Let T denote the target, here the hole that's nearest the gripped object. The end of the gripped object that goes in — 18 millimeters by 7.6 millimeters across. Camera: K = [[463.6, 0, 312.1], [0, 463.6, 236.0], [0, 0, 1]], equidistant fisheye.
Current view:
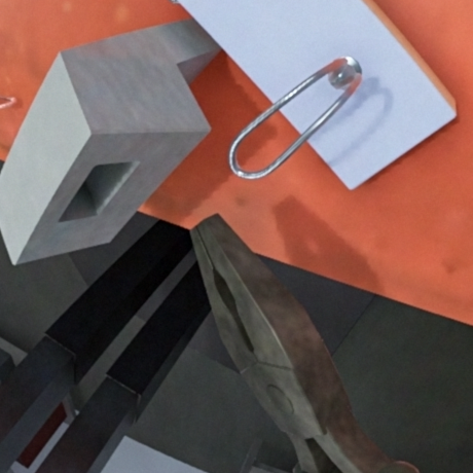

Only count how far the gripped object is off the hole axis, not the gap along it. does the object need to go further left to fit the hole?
yes
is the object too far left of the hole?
no
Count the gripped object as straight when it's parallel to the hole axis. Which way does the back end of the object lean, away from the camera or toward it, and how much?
Away from the camera, 10 degrees.
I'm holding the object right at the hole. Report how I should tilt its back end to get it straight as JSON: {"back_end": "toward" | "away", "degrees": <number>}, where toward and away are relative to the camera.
{"back_end": "toward", "degrees": 10}
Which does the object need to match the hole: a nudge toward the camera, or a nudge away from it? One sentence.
It needs a nudge toward the camera.
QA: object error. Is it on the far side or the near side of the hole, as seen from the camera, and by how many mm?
Far side, 6.5 mm
